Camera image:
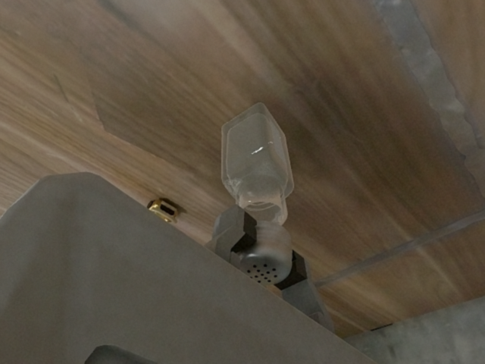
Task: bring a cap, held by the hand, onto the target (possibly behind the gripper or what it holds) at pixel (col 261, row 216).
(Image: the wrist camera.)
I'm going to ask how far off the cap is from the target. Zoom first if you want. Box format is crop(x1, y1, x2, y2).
crop(200, 170, 330, 300)
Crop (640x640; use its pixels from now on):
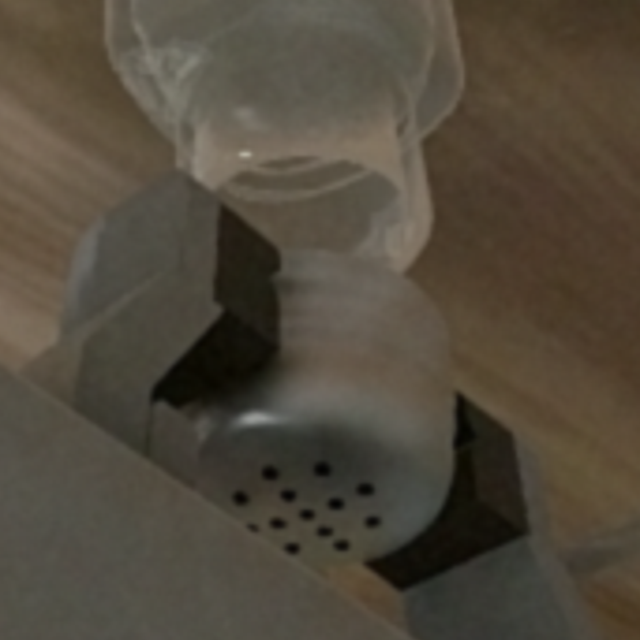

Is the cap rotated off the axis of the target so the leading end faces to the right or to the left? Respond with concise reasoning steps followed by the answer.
Leading end at (308, 349)
20 mm back along its center line: (307, 494)
If it were straight, that would be at (322, 504)
The difference has a component of 14.6 px to the left
At about 9.47 px/mm, that's 14.6 / 9.47 = 1.5 mm
Its tail end leans asin(1.5 / 20) = 4° that way, so its leading end points to the right
=> right

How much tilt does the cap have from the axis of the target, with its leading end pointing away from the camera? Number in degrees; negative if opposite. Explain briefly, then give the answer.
Leading end at (308, 349)
20 mm back along its center line: (307, 494)
If it were straight, that would be at (322, 504)
The difference has a component of 9.8 px nearer to the camera
At about 4.96 px/mm, that's 9.8 / 4.96 = 2.0 mm
Its tail end leans asin(2.0 / 20) = 6° that way, so its leading end points further from the camera
=> 6

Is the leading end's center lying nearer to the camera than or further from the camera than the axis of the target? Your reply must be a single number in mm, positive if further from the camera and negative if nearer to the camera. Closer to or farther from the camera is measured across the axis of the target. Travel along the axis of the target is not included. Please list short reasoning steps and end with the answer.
Leading end at (308, 349), target at (304, 229)
Gap along the axis ≈ 9.1 mm
Pushed straight on, it lands at (303, 288)
Its miss has a component of 59.0 px further from the camera
Scale that way ≈ 5.37 px/mm
Offset = 59.0 / 5.37 = 11.0 mm
=> 11.0

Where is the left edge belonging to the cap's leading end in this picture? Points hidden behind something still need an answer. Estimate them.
(170, 352)

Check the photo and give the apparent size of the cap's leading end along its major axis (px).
280

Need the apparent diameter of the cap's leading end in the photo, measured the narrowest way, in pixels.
187

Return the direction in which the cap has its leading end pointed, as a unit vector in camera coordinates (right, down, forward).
[0.07, -0.60, 0.80]

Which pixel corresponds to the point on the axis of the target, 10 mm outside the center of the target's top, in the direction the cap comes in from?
(310, 297)

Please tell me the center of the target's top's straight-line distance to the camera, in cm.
16.1 cm

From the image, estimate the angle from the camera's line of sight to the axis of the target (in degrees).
49
